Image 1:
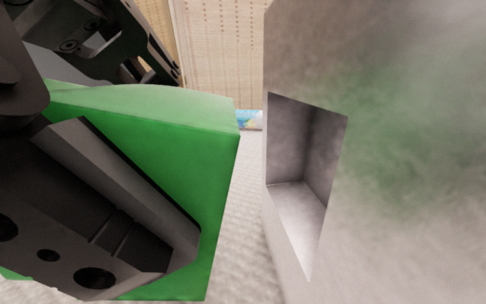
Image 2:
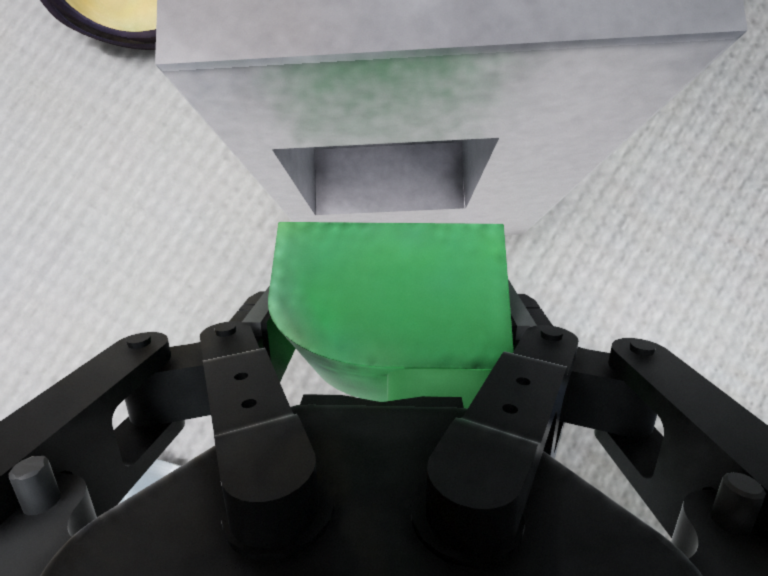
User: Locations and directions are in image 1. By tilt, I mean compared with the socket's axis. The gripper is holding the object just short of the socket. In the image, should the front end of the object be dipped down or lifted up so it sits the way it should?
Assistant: up

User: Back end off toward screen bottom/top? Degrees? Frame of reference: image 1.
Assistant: Toward screen top, 14°

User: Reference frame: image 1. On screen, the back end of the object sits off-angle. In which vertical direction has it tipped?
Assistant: Up

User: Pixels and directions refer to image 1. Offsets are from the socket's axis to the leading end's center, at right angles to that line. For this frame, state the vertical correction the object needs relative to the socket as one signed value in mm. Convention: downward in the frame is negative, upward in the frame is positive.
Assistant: +1.0 mm

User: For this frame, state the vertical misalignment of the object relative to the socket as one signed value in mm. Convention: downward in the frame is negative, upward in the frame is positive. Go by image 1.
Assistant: -1.0 mm

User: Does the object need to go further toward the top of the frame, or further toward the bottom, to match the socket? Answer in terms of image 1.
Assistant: Further toward the top

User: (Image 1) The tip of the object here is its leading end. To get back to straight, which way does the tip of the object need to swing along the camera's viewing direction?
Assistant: Toward the camera

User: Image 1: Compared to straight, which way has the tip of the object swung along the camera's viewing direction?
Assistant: Away from the camera

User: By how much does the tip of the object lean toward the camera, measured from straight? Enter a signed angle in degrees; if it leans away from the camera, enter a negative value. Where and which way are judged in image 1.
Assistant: -5°
